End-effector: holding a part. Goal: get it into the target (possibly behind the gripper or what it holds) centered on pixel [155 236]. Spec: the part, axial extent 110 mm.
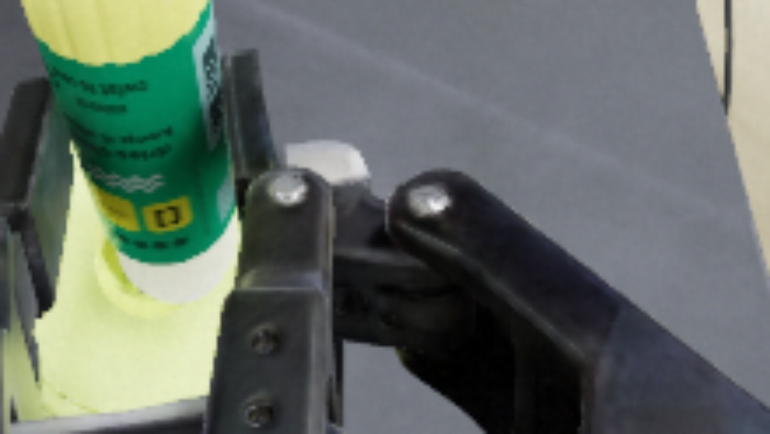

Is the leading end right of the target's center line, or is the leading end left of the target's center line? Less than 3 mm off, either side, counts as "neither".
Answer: Right

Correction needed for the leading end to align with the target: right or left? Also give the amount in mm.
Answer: Left, 5 mm

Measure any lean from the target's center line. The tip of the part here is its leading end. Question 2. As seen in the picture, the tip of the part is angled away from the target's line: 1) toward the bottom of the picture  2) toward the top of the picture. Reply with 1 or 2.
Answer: 1

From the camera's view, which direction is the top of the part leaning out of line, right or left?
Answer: Left

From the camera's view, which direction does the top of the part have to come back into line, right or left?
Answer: Right

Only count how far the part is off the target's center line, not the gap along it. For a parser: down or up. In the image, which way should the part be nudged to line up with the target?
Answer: up

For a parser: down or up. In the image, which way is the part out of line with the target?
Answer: down

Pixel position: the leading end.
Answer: [179, 251]

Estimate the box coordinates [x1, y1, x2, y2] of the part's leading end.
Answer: [127, 202, 232, 304]

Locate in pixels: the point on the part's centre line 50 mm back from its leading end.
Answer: [152, 135]

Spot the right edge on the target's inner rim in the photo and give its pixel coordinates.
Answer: [209, 238]

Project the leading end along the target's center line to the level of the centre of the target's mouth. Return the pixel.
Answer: [175, 268]

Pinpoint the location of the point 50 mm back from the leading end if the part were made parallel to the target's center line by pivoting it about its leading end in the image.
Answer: [195, 193]
